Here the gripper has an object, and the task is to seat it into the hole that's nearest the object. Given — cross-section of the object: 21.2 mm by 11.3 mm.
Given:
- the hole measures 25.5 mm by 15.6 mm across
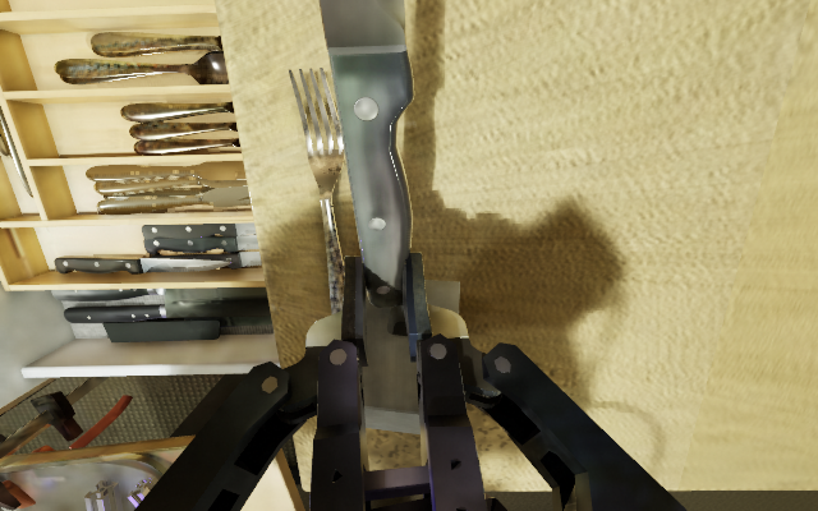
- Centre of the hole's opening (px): [415, 321]
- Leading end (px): [391, 299]
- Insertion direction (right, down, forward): [0.08, 0.63, 0.78]
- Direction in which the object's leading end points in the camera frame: [0.00, 0.64, 0.77]
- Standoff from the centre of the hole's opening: 4.6 mm
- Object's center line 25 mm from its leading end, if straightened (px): [384, 267]
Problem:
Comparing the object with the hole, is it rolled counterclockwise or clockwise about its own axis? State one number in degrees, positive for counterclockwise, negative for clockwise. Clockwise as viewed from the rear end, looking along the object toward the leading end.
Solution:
15
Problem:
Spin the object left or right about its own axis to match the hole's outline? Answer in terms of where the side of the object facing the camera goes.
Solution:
Left
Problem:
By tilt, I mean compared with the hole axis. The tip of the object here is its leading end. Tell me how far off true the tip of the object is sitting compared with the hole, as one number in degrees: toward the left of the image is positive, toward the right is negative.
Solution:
4°
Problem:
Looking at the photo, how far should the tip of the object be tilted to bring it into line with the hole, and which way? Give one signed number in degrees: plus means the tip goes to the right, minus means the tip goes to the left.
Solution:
4°
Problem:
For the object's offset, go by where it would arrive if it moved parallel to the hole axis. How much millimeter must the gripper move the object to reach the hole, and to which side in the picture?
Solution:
9.1 mm to the right
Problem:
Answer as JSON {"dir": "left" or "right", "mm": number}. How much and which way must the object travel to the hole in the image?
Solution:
{"dir": "right", "mm": 9.1}
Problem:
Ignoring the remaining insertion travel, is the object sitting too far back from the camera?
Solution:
Yes.
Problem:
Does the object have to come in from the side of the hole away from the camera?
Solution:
Yes
